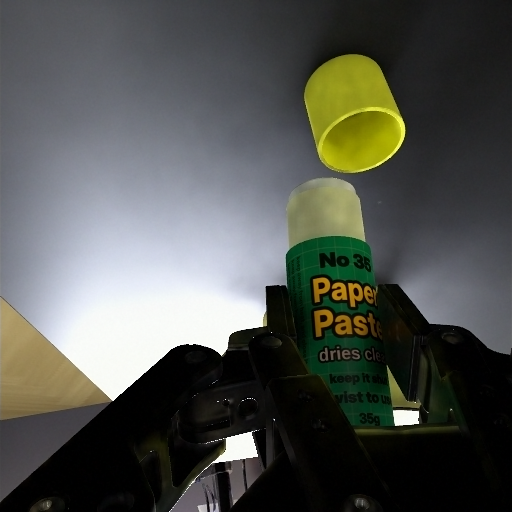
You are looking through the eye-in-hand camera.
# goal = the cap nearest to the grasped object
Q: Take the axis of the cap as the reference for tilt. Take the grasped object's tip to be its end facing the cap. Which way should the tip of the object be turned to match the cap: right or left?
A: Left

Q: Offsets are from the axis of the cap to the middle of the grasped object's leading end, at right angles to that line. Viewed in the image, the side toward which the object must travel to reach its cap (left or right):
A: Right

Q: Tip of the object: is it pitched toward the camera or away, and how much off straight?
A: Toward, 6°

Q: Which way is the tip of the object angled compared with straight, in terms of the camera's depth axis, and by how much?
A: Toward the camera, 6°

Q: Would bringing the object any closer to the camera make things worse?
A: No
